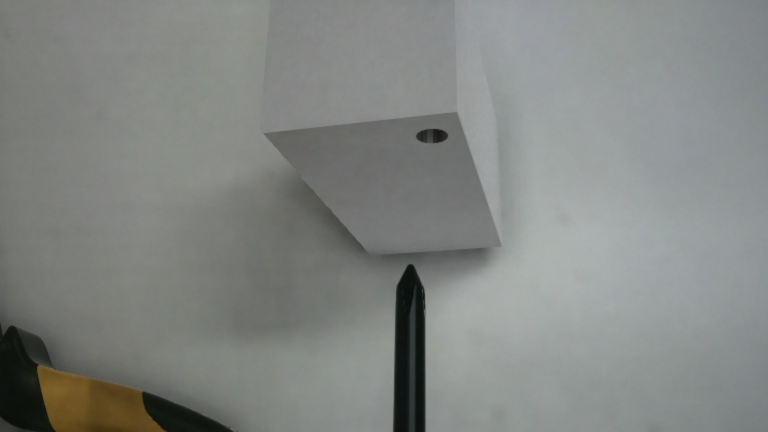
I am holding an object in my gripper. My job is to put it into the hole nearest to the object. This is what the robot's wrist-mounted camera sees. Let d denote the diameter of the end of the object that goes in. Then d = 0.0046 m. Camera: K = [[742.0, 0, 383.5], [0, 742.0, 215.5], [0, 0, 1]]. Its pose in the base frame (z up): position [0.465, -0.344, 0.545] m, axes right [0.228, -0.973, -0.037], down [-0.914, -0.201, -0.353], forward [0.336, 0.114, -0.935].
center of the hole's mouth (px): [432, 136]
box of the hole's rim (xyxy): [416, 128, 448, 143]
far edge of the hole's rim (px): [431, 143]
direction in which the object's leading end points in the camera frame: [0.03, -0.90, 0.43]
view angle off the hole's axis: 63°
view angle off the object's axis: 68°
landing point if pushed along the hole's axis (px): [410, 130]
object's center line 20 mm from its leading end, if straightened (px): [410, 397]

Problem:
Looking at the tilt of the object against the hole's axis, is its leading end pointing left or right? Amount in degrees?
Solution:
right, 1°

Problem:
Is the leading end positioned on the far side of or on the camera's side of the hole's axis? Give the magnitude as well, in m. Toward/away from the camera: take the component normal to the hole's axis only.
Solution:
camera's side, 0.002 m

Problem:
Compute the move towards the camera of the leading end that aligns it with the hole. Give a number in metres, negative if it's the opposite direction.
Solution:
-0.002

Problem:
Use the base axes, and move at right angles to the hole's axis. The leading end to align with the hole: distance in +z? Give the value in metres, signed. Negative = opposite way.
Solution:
-0.002

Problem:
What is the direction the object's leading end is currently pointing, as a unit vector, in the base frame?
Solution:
[0.98, 0.20, -0.08]

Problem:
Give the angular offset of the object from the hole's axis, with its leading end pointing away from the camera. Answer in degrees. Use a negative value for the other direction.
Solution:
5

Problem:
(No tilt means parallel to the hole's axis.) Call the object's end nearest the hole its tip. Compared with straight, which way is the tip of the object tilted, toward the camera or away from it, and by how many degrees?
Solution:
Away from the camera, 5°

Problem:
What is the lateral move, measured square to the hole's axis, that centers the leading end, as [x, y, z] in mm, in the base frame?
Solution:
[0.8, -3.5, -2.1]
